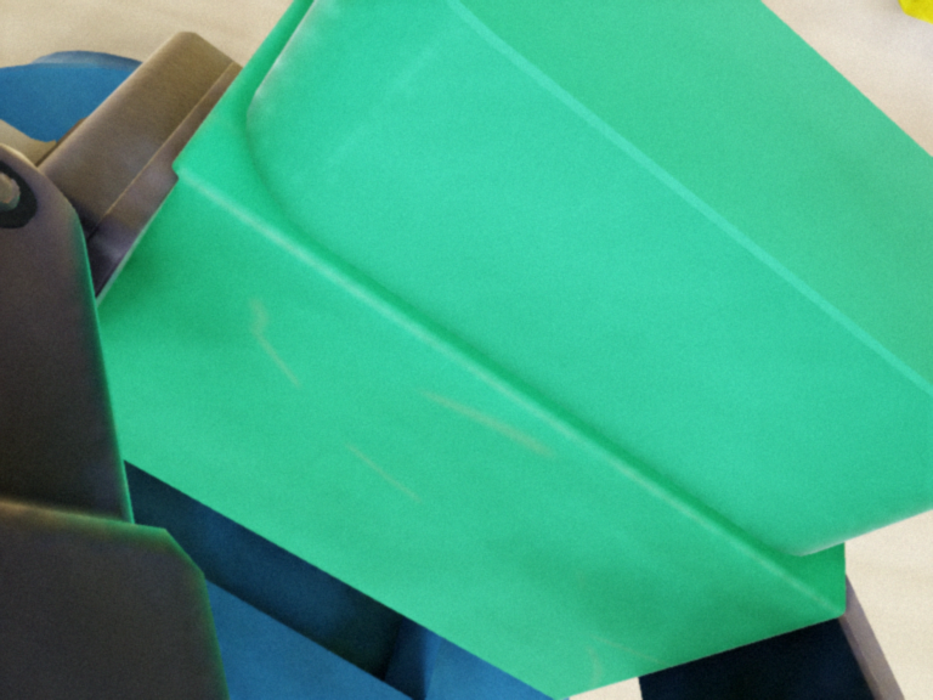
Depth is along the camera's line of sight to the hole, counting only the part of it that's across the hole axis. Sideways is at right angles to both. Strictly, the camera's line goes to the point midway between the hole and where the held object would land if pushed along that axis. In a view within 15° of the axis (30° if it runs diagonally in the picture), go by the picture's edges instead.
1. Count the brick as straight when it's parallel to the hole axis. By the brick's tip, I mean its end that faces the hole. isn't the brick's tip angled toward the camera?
no

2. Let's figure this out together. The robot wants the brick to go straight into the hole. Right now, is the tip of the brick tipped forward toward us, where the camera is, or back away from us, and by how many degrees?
Back away from us, 4 degrees.

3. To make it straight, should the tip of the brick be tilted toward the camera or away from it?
The tip should be tilted 4° toward the camera.

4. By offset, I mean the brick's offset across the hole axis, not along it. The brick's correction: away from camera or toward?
Toward the camera.

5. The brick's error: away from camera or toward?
Away from the camera.

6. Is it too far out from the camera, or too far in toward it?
Too far out from the camera, 1 mm.

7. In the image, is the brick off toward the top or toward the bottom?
Bottom

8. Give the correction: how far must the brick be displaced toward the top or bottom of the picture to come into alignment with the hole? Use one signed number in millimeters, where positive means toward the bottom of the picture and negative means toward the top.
-7 mm

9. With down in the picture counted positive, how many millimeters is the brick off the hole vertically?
7 mm

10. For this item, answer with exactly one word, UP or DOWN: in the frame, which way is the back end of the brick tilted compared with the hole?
UP
